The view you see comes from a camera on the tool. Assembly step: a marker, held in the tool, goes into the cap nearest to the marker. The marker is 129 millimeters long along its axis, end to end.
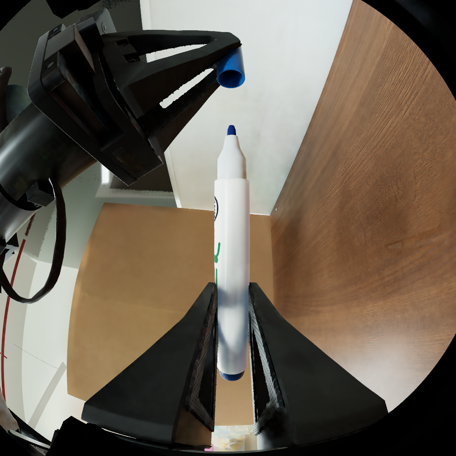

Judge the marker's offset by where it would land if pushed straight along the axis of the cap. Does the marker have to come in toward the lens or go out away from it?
in

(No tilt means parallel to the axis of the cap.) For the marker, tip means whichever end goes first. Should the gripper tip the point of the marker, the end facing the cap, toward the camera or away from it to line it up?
Away from it

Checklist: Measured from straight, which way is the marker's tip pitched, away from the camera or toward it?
The tip is pitched 11° toward the camera.

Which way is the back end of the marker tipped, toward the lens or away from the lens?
Away from the lens
